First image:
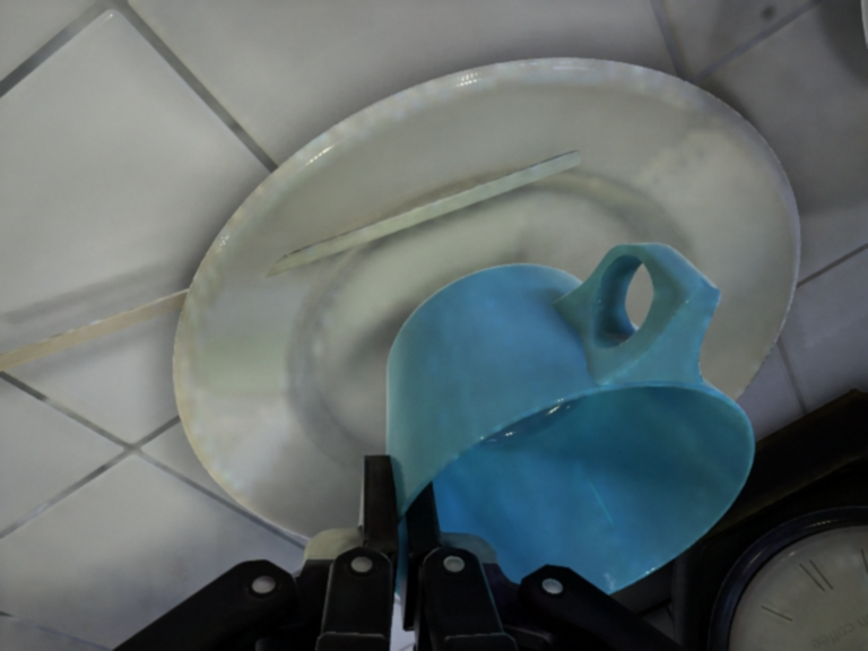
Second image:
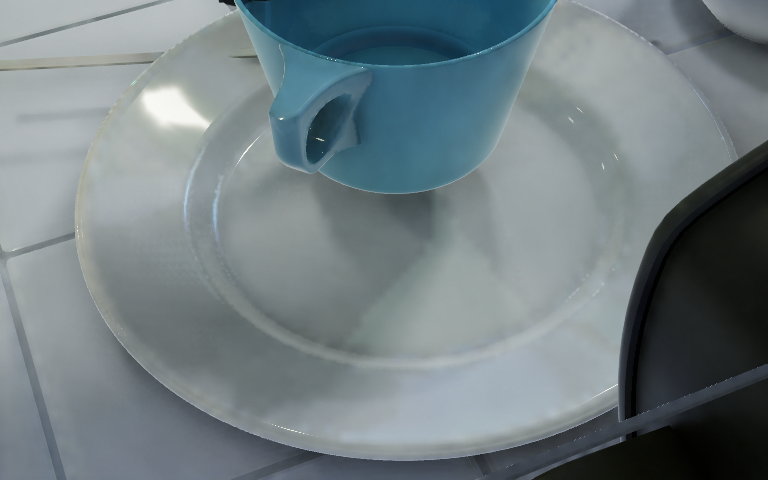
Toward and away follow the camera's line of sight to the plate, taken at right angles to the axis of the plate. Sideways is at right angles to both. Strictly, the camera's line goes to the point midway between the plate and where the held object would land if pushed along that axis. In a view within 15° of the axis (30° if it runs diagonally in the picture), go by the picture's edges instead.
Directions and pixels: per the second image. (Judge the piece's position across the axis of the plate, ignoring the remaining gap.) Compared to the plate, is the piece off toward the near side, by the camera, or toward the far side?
Toward the far side, 18.3 mm.

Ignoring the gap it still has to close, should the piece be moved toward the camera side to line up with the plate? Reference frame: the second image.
Yes

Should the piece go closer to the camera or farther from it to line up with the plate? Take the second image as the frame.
Closer

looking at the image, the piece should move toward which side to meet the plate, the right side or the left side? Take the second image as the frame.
the right side

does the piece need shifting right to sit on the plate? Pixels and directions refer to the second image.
yes
